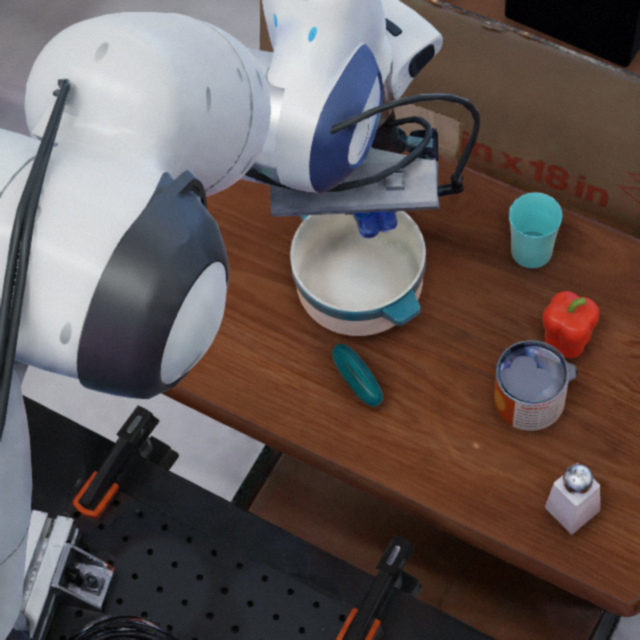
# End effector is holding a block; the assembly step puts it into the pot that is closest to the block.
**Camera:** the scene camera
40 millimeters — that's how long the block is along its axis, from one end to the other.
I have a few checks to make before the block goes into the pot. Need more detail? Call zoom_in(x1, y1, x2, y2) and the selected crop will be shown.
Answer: zoom_in(240, 100, 530, 390)
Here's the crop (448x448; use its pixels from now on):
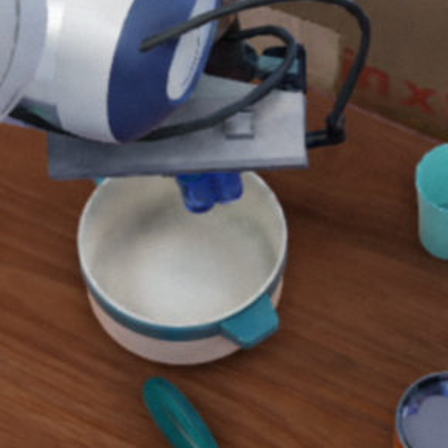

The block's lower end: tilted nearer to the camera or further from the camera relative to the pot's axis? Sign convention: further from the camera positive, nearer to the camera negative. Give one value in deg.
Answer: 3.6

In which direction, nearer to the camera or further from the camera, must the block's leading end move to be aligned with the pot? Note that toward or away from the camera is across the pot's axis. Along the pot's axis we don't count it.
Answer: Nearer

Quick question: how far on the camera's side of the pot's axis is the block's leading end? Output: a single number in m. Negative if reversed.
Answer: -0.0238

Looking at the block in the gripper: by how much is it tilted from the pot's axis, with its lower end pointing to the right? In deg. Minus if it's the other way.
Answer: 5.3

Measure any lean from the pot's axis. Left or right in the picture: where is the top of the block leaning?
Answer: Left

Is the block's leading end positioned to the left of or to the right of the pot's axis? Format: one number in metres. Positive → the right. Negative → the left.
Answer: 0.0181

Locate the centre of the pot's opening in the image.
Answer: (181, 235)

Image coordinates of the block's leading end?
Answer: (208, 182)

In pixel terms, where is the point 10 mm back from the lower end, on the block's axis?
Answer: (206, 174)

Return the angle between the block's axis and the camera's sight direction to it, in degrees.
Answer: 29.1°

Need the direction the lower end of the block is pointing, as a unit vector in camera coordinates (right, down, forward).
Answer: [0.15, 0.42, 0.90]

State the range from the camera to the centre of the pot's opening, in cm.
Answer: 150.9 cm

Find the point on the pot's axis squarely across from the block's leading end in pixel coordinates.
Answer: (180, 218)

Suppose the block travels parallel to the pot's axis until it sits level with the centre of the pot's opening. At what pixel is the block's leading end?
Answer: (209, 199)

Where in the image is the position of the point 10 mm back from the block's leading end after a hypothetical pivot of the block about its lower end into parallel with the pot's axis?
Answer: (208, 173)
